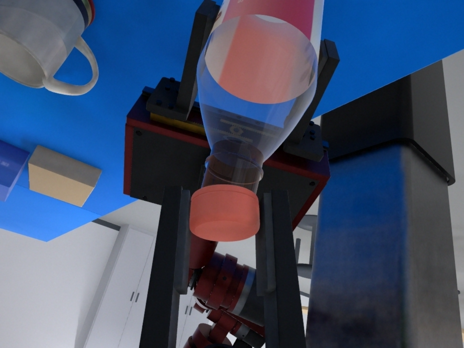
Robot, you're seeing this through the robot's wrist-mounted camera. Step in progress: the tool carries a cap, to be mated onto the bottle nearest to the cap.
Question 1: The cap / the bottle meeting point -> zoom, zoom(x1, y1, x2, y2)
zoom(180, 130, 300, 250)
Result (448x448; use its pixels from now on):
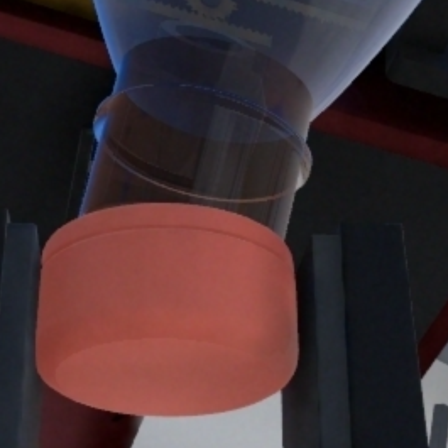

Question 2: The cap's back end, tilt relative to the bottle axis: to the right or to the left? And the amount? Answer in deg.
right, 11°

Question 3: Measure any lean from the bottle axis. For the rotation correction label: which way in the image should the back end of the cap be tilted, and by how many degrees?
Left, 11°

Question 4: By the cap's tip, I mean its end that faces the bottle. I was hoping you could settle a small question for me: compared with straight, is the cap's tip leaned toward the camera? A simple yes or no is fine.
No

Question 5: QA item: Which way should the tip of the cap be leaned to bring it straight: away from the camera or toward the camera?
The tip should be leaned 6° toward the camera.

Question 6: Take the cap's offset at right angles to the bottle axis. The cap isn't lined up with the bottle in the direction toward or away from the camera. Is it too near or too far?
Too near

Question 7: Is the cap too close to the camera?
Yes.

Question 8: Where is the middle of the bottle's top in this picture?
(177, 245)

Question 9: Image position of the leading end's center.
(167, 259)

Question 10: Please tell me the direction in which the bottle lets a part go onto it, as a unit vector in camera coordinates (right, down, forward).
[0.21, -0.88, 0.43]

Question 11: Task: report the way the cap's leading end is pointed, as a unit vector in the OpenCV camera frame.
[0.01, -0.86, 0.51]

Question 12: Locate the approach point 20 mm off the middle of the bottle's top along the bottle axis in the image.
(140, 402)

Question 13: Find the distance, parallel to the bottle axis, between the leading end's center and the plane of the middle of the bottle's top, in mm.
4 mm

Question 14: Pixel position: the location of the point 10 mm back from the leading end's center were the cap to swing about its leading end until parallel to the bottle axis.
(148, 339)

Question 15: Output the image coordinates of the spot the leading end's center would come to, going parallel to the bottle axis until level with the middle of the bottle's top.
(174, 230)

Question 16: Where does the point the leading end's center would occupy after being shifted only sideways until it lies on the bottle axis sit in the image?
(170, 274)

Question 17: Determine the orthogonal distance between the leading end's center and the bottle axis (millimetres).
5 mm
